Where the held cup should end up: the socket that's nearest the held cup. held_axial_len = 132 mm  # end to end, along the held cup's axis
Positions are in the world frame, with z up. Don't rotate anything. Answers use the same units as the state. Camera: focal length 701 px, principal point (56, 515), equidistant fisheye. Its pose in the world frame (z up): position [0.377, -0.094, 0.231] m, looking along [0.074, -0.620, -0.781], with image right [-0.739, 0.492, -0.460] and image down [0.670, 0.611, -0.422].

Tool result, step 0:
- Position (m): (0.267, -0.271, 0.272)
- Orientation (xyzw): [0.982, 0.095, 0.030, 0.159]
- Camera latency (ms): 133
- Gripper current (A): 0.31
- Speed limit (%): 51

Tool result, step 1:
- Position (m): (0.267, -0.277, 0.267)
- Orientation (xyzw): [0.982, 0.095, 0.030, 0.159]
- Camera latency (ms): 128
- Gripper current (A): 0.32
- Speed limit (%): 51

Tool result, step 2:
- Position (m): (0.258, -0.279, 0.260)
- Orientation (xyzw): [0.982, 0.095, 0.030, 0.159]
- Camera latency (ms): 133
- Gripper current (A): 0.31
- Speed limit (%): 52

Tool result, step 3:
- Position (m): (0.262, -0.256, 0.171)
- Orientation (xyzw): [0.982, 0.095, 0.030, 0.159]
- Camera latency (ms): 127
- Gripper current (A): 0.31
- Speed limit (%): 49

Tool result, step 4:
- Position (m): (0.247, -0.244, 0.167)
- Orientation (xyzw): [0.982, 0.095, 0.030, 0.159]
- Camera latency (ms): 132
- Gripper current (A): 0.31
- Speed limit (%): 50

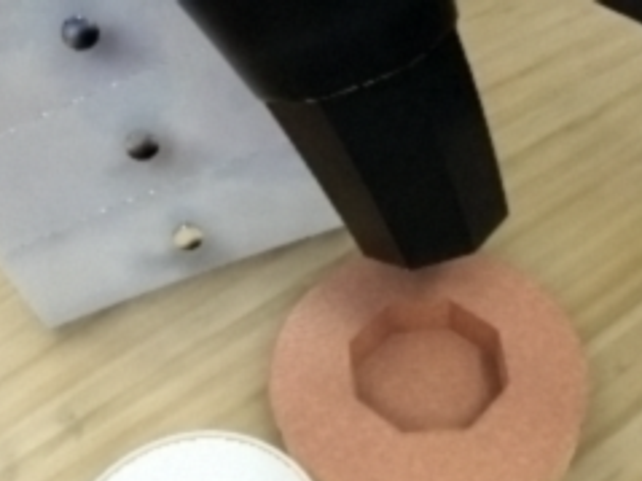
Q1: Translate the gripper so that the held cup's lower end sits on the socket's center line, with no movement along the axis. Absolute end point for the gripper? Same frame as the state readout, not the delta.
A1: (0.269, -0.233, 0.167)
